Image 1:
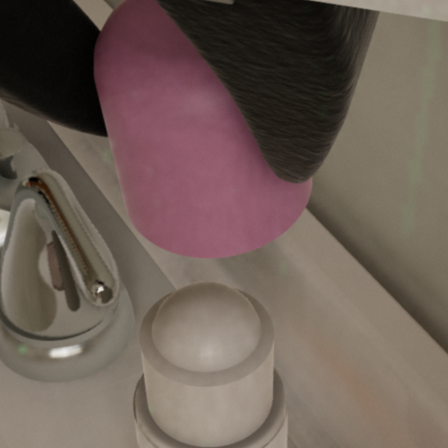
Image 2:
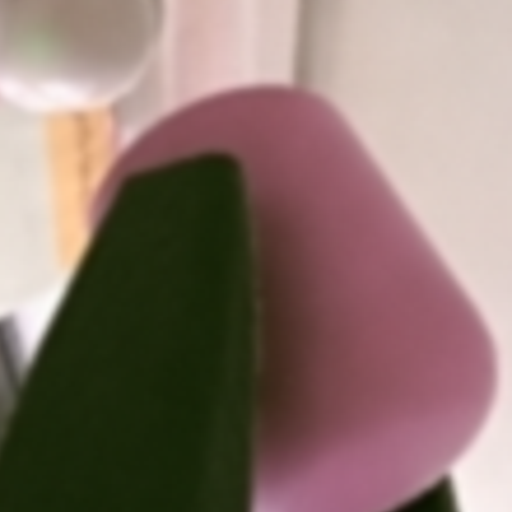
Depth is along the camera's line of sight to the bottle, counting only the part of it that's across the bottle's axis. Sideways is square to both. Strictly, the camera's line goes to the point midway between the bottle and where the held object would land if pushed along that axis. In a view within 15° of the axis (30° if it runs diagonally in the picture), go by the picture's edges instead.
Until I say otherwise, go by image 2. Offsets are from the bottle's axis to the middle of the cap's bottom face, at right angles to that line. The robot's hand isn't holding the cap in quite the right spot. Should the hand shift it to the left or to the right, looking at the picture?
It should shift it to the left.
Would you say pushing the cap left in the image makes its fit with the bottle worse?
No
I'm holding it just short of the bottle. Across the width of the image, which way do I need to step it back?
To the left.
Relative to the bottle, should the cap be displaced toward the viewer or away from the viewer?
Toward the viewer
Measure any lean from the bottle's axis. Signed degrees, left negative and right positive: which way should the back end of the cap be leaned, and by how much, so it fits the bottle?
+7°
